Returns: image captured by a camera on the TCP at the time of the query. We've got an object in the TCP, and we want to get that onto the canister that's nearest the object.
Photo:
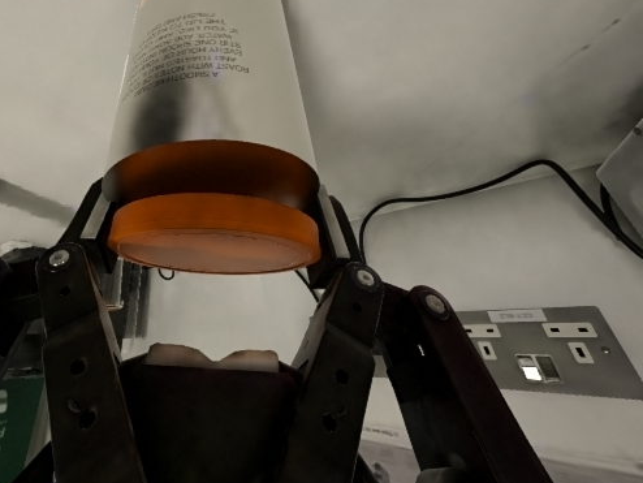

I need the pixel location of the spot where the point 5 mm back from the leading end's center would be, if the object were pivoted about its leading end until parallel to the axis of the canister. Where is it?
(216, 246)
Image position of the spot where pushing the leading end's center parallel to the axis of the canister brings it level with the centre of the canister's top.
(215, 216)
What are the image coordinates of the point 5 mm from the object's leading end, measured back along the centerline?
(215, 246)
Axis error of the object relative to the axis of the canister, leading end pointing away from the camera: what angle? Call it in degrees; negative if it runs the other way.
0
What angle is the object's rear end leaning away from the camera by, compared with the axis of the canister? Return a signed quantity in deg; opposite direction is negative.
0
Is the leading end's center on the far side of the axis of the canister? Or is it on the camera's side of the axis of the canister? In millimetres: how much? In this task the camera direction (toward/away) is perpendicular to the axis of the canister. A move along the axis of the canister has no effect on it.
16.2 mm to the far side
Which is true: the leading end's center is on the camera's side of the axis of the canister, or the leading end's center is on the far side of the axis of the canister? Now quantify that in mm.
16.2 mm to the far side
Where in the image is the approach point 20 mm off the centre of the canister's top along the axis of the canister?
(213, 258)
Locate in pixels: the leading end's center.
(216, 233)
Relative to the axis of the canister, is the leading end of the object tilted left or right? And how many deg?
4° right
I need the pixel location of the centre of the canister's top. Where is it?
(212, 200)
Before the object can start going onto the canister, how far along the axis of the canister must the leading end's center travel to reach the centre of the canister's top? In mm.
7.0 mm
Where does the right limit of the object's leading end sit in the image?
(312, 238)
